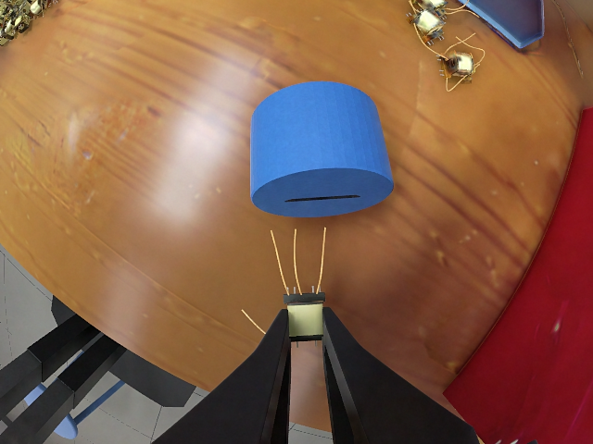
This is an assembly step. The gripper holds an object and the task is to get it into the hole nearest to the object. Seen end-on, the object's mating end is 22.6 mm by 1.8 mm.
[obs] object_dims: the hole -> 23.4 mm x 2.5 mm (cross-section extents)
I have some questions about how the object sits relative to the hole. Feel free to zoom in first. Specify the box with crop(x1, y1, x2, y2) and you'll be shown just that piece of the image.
crop(200, 174, 470, 444)
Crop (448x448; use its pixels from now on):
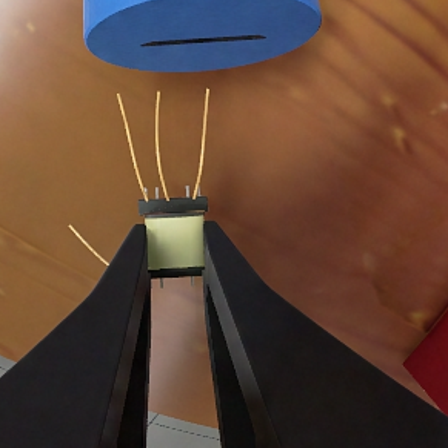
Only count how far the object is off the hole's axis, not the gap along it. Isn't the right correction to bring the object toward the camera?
Yes
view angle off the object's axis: 77.5 degrees
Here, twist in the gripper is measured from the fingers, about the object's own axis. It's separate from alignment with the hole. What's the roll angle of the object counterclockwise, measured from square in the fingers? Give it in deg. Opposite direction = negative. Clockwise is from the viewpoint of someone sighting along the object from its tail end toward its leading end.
-0.8
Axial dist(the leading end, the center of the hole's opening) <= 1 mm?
no
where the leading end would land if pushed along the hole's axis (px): [161, 63]
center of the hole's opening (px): [204, 40]
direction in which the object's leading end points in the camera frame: [-0.05, -0.97, 0.24]
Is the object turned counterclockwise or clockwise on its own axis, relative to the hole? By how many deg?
clockwise, 1.3 degrees
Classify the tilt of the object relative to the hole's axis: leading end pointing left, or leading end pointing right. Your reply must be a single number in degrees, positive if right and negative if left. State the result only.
+0.7
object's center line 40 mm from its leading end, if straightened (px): [174, 256]
